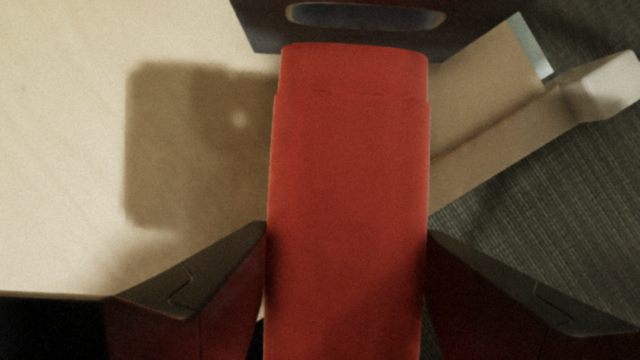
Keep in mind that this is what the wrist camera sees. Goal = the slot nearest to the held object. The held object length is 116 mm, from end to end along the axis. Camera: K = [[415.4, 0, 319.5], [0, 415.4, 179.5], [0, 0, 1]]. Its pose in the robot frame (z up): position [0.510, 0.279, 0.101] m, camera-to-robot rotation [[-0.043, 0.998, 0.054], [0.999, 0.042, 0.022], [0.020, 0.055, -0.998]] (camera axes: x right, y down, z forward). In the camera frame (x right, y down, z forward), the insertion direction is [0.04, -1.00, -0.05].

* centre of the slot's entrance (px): (364,17)
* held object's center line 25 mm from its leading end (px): (349,145)
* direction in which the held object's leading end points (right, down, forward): [0.06, -0.98, 0.17]
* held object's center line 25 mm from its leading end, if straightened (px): (349,148)
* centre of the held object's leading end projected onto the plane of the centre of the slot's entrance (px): (355,10)
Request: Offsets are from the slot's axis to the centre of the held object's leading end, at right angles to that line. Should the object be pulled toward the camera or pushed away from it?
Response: pushed
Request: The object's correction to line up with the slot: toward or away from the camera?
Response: Away
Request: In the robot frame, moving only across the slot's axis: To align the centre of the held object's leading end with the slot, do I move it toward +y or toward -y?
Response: +y
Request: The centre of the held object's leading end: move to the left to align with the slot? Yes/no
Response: no
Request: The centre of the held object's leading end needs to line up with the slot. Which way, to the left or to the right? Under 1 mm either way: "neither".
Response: right
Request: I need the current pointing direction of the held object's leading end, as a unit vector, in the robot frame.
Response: [-0.97, 0.02, -0.22]
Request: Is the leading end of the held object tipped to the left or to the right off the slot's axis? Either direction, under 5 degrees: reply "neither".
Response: neither
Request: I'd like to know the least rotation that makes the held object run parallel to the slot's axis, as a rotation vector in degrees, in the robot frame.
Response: [0, 13, 1]
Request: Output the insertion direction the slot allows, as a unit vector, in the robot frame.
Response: [-1.00, 0.00, 0.00]
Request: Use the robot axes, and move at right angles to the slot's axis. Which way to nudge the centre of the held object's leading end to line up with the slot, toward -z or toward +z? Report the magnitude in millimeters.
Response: 5.8 mm -z
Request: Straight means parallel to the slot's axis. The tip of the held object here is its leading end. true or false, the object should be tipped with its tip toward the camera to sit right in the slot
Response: true
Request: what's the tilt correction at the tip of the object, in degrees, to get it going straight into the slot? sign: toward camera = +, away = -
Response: +13.0°
